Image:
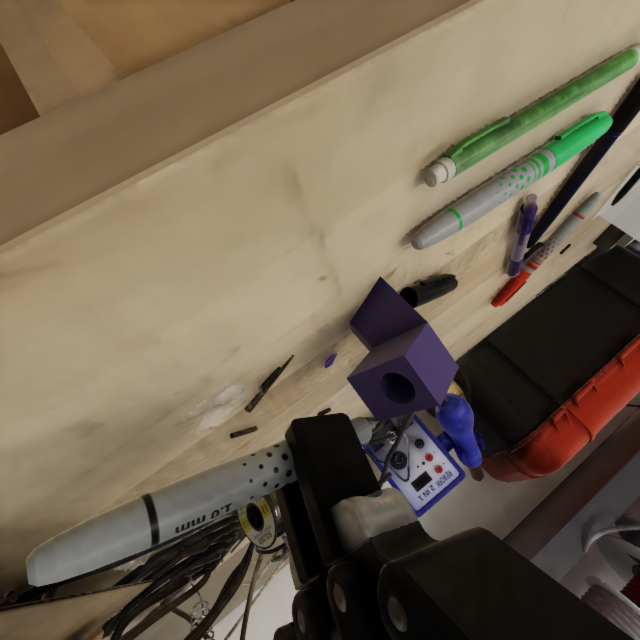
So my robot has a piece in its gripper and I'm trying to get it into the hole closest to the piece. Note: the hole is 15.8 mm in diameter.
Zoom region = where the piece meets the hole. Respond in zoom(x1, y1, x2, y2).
zoom(330, 360, 450, 480)
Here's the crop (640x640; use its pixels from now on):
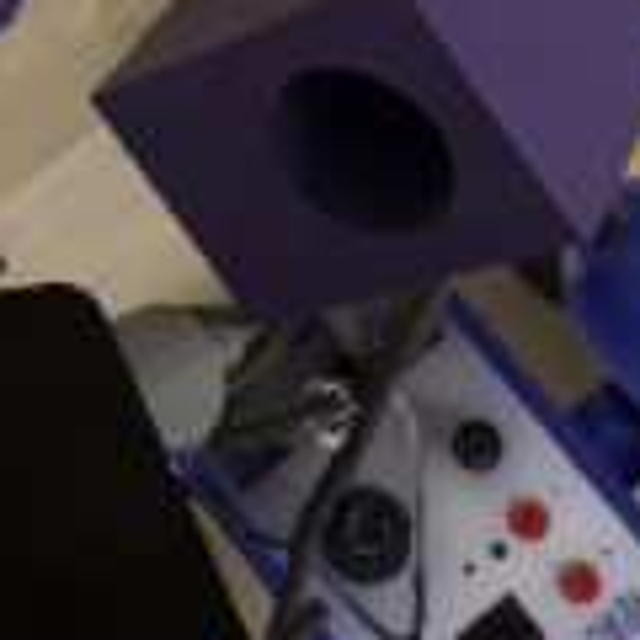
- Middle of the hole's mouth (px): x=356, y=152
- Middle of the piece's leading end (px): x=236, y=342
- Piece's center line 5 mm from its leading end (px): x=189, y=362
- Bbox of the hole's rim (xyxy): [264, 67, 454, 234]
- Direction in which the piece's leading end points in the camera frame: [0.77, -0.09, 0.64]
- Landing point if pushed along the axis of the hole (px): x=340, y=184

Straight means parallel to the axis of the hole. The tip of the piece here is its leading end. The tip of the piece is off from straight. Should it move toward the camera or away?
toward

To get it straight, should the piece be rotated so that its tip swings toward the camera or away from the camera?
Toward the camera

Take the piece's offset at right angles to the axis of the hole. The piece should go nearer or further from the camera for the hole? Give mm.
Nearer, 4 mm.

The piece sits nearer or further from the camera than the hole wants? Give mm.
Further, 4 mm.

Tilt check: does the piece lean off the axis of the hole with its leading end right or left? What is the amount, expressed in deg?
Right, 23°
